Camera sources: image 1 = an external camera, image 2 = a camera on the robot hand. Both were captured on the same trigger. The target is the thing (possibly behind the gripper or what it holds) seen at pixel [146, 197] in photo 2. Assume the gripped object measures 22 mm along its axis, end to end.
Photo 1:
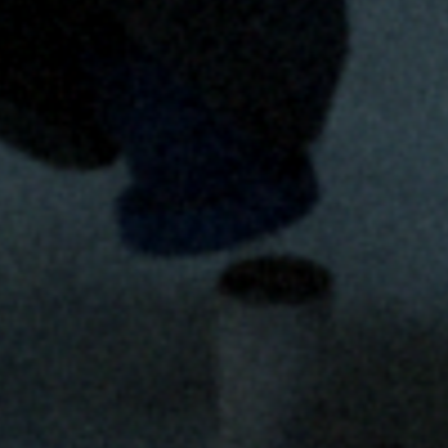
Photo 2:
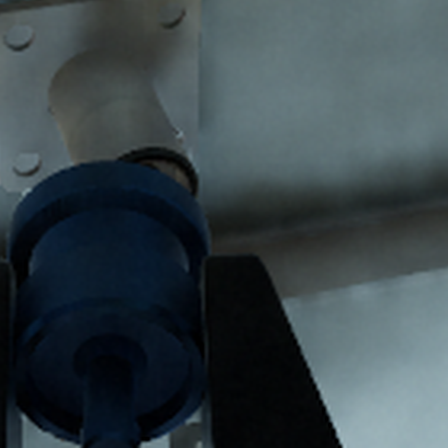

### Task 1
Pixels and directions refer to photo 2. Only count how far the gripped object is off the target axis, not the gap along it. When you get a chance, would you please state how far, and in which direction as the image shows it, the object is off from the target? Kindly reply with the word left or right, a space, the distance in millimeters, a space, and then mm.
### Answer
left 4 mm

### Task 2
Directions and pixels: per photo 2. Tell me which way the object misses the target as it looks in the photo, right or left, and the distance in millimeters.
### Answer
Left, 4 millimeters

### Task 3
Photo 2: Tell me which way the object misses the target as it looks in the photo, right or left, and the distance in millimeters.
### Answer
Left, 4 millimeters

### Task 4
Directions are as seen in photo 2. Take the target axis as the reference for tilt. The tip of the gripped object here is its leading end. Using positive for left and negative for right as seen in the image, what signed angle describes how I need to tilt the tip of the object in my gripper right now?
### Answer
13.4°

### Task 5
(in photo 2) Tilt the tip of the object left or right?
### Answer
Left

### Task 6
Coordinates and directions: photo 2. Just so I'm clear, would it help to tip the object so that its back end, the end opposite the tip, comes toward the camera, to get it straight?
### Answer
No
